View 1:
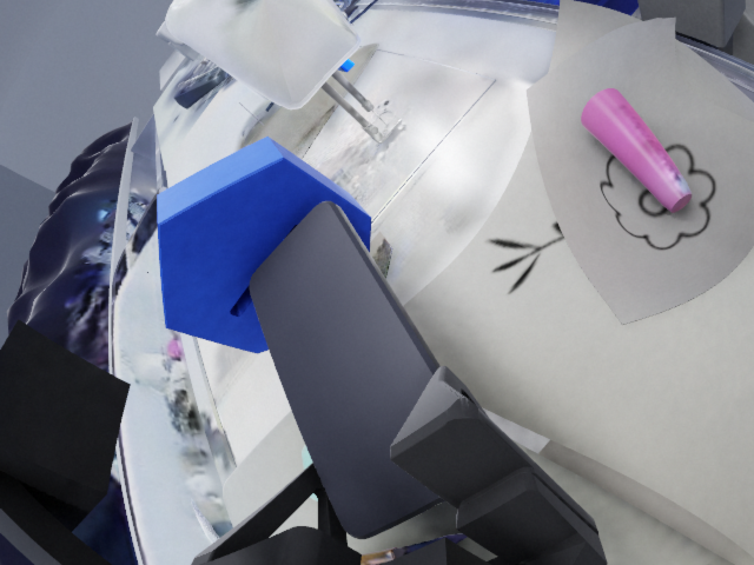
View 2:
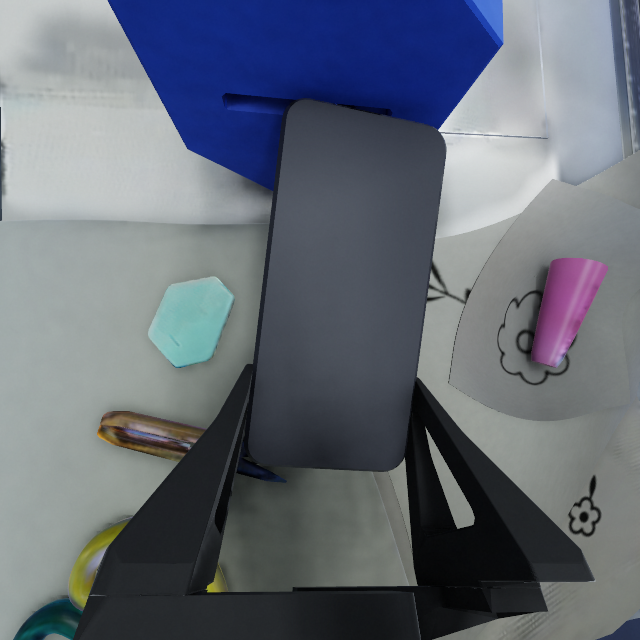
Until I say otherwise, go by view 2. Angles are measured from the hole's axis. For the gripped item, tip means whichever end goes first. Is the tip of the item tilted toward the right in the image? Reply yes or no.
yes

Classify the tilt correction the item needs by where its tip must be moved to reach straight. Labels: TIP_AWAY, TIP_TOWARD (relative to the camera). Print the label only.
TIP_AWAY

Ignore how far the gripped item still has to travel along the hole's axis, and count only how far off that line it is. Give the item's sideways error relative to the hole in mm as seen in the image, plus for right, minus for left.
+26.6 mm

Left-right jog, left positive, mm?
26.6 mm
